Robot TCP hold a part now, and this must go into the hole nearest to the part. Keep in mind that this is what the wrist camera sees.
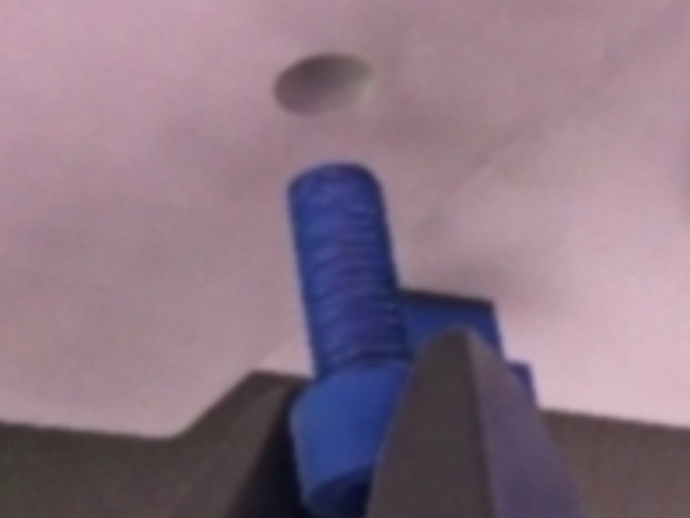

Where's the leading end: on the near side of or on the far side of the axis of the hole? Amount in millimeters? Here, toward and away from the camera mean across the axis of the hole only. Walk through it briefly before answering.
Leading end at [333, 188], hole at [325, 87]
Gap along the axis ≈ 9.1 mm
Pushed straight in, it lands at [319, 103]
Its miss has a component of 15.4 px to the far side
Scale that way ≈ 6.49 px/mm
Offset = 15.4 / 6.49 = 2.4 mm
So: far side, 2.4 mm

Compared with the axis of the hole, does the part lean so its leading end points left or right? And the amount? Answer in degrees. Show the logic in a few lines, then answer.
Leading end at [333, 188]
20 mm back along its center line: [370, 396]
If it were straight, that would be at [368, 397]
The difference has a component of 2.4 px right
At about 12.46 px/mm, that's 2.4 / 12.46 = 0.2 mm
Its back end leans asin(0.2 / 20) = 1° that way, so its leading end points left
So: left, 1°

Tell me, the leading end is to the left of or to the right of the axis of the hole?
left

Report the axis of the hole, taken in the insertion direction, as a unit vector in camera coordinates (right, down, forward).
[-0.14, -0.86, 0.49]

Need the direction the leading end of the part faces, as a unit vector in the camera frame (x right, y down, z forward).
[-0.15, -0.85, 0.50]
